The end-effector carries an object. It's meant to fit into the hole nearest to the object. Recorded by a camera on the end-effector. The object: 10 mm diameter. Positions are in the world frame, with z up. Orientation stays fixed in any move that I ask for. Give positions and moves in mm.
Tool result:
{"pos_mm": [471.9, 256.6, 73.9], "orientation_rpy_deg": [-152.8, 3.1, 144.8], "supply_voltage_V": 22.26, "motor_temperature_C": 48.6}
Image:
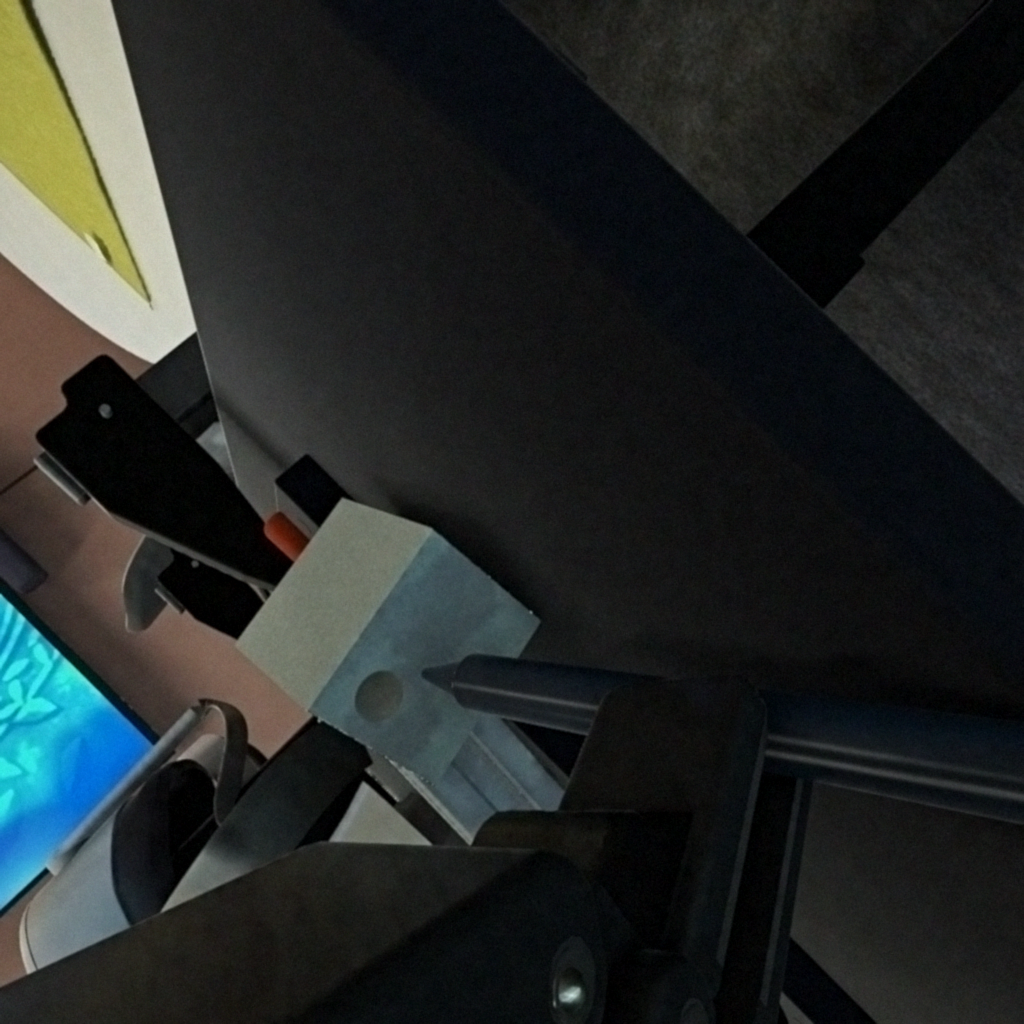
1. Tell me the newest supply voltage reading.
22.26 V
